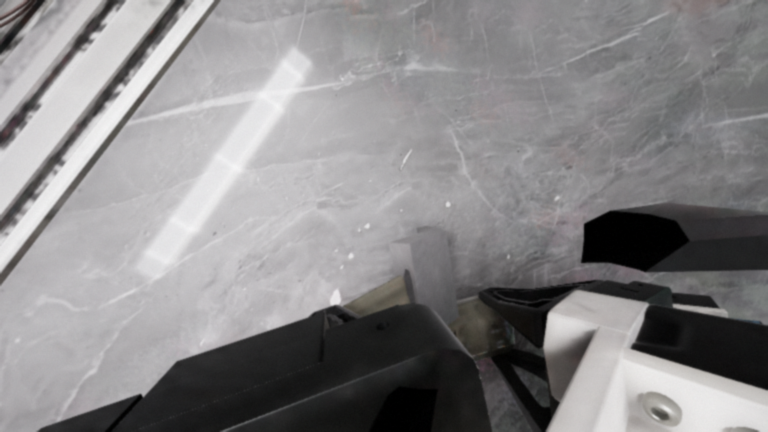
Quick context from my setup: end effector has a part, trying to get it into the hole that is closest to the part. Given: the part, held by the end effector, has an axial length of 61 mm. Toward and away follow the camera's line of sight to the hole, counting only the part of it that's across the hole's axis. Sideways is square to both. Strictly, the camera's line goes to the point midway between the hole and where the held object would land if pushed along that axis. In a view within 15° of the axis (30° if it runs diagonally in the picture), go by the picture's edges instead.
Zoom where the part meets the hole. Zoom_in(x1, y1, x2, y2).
zoom_in(340, 230, 440, 330)
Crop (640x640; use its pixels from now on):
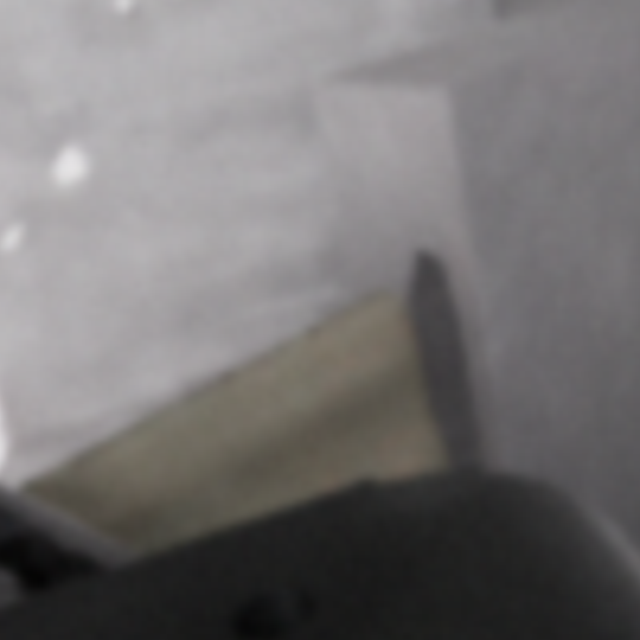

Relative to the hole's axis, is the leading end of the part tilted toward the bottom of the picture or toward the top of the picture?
up

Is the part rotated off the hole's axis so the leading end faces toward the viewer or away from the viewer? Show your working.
Leading end at (436, 395)
20 mm back along its center line: (269, 496)
If it were straight, that would be at (280, 477)
The difference has a component of 20.8 px away from the viewer
At about 6.0 px/mm, that's 20.8 / 6.0 = 3.5 mm
Its back end leans asin(3.5 / 20) = 10° that way, so its leading end points toward the viewer
Answer: toward

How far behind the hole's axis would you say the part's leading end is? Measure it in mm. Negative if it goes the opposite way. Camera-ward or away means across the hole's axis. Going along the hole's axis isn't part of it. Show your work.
Leading end at (436, 395), hole at (448, 389)
Gap along the axis ≈ 1.4 mm
Pushed straight in, it lands at (446, 390)
Its miss has a component of 2.0 px away from the viewer
Scale that way ≈ 6.44 px/mm
Offset = 2.0 / 6.44 = 0.3 mm
Answer: +0.3

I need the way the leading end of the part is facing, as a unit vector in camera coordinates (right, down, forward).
[0.80, -0.30, 0.51]

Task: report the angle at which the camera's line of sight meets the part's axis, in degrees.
62

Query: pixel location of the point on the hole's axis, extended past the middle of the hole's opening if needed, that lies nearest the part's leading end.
(438, 395)
